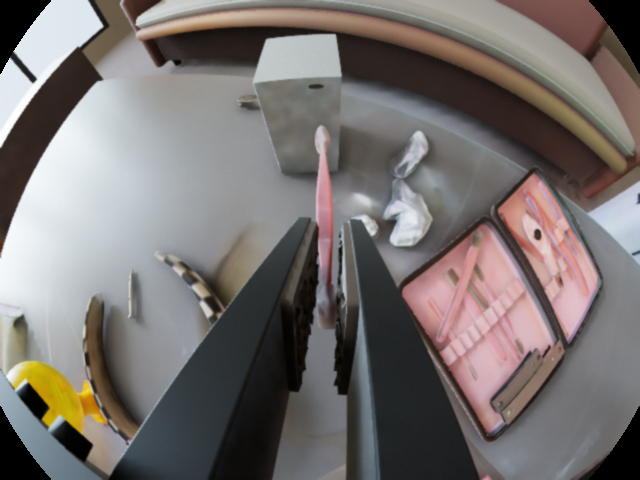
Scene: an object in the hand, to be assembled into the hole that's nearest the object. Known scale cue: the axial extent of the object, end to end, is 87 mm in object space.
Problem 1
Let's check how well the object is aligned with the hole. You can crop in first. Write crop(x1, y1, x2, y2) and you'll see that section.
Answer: crop(270, 60, 390, 180)
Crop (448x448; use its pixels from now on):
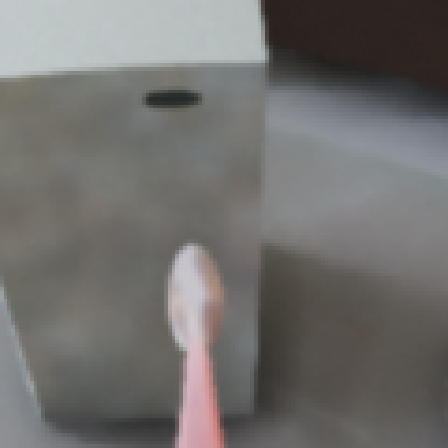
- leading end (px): x=192, y=249
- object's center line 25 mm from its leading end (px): x=199, y=410
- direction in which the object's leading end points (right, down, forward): [-0.03, -0.95, 0.31]
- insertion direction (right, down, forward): [-0.01, -0.95, 0.30]
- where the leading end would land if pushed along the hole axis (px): x=189, y=135
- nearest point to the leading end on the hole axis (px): x=172, y=212

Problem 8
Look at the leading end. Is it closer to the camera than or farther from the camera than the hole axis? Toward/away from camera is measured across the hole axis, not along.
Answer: farther

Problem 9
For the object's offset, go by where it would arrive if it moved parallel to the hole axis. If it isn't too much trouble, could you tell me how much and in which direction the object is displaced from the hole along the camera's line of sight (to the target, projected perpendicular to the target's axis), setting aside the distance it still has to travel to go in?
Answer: 7 mm away from the camera

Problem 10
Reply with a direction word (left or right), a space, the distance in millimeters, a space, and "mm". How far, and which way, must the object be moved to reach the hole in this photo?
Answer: left 2 mm

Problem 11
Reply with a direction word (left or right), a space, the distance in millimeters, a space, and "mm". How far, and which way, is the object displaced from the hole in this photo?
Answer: right 2 mm
